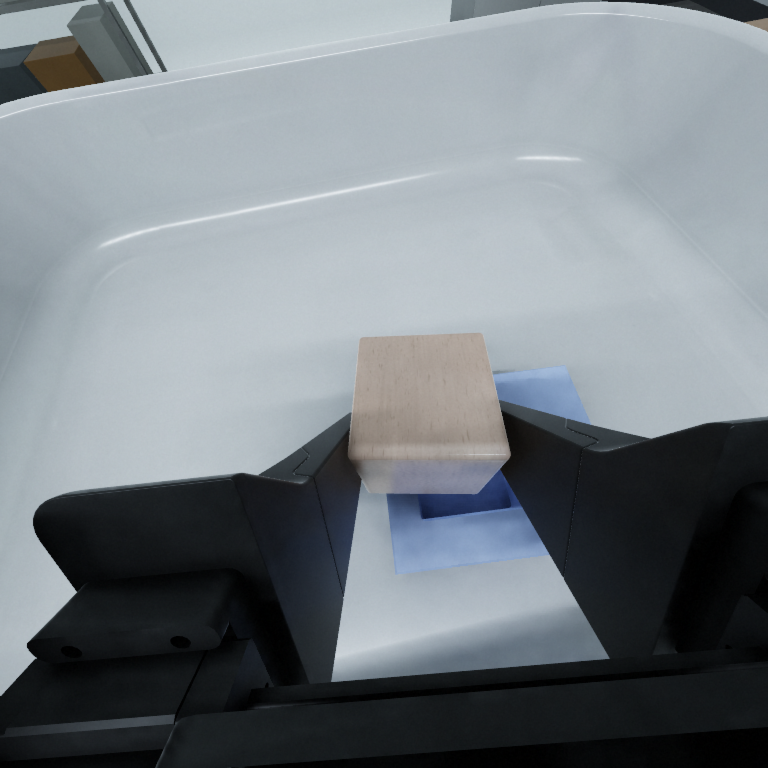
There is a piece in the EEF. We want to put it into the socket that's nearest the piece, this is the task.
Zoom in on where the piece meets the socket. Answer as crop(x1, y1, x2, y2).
crop(310, 270, 620, 580)
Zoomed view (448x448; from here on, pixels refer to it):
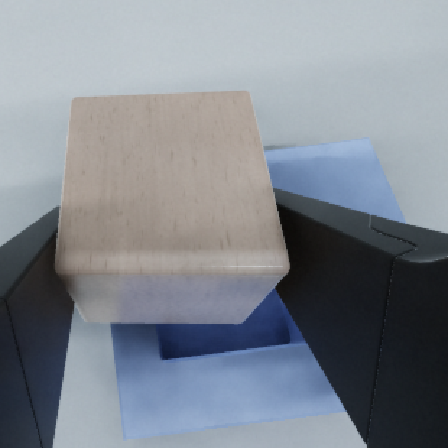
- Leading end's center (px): (158, 246)
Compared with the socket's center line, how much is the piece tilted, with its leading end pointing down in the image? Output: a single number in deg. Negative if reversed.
9
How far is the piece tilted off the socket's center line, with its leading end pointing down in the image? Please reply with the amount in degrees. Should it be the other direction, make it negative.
9
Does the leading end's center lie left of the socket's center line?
Yes
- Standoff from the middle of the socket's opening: 12.4 mm
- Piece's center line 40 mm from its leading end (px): (163, 180)
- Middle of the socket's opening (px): (223, 268)
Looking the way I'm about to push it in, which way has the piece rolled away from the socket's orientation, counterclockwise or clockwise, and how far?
Clockwise, 8°.
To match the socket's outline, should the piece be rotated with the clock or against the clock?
against
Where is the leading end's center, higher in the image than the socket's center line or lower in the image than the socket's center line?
Higher
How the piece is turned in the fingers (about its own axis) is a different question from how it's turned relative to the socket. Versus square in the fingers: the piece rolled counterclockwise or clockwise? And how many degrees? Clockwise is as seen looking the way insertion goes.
Clockwise, 6°
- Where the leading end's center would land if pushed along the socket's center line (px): (156, 254)
